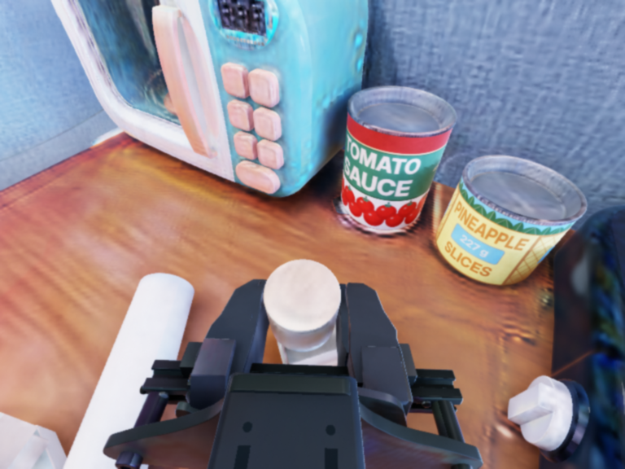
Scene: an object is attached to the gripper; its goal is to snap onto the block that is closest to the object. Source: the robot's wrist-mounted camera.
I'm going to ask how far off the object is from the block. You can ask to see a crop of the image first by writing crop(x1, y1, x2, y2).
crop(220, 210, 410, 400)
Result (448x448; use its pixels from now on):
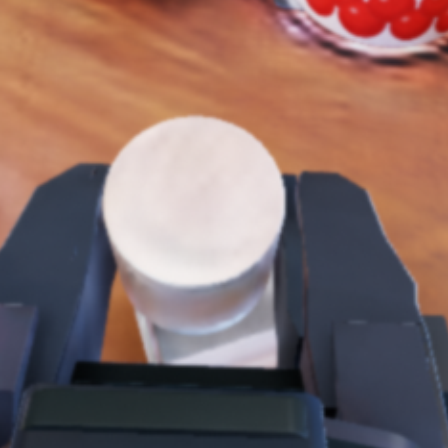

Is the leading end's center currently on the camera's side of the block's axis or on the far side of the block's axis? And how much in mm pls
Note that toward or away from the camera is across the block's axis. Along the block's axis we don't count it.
camera's side, 1 mm

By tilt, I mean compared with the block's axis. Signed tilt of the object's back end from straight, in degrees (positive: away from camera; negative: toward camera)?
-9°

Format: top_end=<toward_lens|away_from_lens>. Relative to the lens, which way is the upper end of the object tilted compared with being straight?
top_end=toward_lens
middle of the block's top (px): (217, 272)
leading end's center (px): (195, 256)
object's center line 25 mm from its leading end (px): (194, 206)
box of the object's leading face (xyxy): [118, 186, 271, 335]
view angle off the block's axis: 27°
